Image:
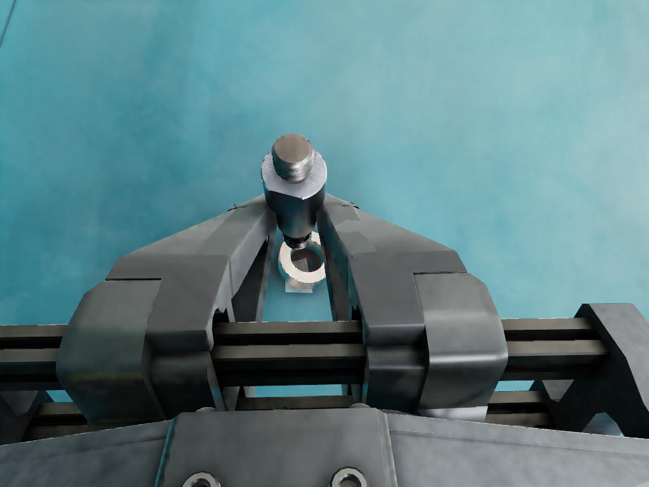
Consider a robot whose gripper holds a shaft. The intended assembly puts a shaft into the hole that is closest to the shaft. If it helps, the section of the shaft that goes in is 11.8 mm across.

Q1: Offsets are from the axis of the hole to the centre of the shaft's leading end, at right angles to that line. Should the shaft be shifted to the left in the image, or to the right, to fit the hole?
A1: It should be shifted to the right.
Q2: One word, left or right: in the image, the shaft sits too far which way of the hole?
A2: left
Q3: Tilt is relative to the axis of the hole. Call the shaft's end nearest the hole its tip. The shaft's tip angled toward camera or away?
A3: away
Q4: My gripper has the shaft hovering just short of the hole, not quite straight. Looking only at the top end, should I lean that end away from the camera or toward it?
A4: Away from the camera.
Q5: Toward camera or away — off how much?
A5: 2 mm away from the camera.
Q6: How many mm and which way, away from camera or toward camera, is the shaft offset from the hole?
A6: 2 mm away from the camera.
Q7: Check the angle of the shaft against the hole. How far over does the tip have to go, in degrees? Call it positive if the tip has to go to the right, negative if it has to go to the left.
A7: -6°
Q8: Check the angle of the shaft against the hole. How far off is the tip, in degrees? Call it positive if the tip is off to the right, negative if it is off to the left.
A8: +6°
